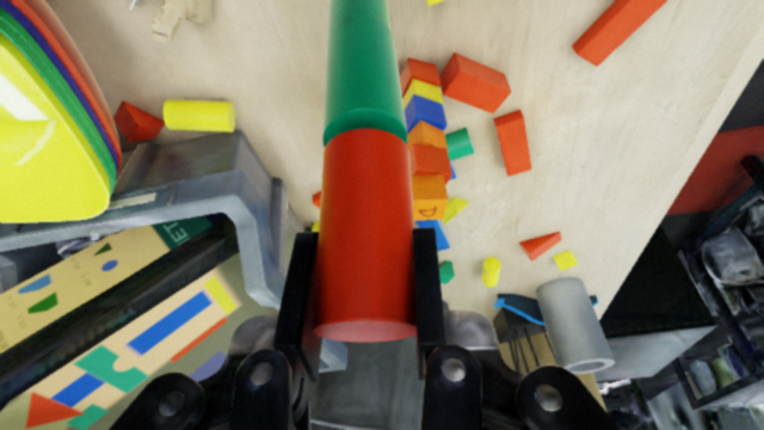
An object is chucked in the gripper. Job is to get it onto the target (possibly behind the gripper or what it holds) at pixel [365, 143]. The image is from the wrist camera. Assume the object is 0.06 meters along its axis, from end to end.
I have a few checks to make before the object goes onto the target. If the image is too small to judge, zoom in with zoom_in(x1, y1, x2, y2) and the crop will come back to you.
zoom_in(150, 30, 550, 430)
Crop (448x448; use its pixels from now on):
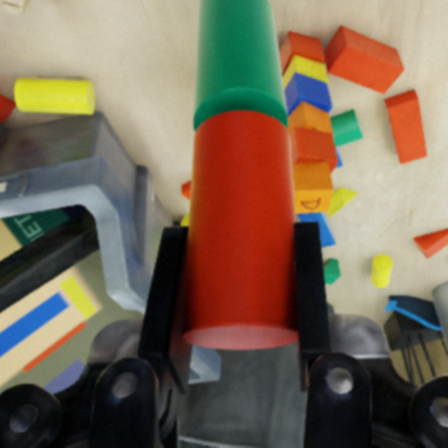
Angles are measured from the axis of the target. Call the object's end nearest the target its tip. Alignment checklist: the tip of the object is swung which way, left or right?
right
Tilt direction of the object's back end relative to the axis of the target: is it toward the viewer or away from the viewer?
away
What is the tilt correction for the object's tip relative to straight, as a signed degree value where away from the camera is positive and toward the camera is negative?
+8°
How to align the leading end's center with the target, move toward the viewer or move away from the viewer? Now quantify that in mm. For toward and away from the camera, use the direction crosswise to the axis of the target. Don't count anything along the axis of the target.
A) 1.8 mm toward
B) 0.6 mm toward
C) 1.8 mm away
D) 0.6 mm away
A
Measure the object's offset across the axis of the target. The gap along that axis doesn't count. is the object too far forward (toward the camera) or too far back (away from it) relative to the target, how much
too far back, 1.8 mm
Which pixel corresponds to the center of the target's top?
(241, 126)
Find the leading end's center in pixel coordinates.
(242, 140)
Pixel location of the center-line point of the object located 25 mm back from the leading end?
(242, 213)
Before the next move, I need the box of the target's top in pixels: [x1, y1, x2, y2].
[193, 88, 288, 158]
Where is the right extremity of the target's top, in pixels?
(288, 124)
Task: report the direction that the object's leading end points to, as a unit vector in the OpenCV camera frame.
[-0.02, -0.88, 0.47]
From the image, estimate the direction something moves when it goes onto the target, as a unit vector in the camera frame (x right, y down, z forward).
[-0.06, -0.81, 0.59]
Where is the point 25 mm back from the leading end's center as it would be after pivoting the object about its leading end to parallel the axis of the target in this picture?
(245, 206)
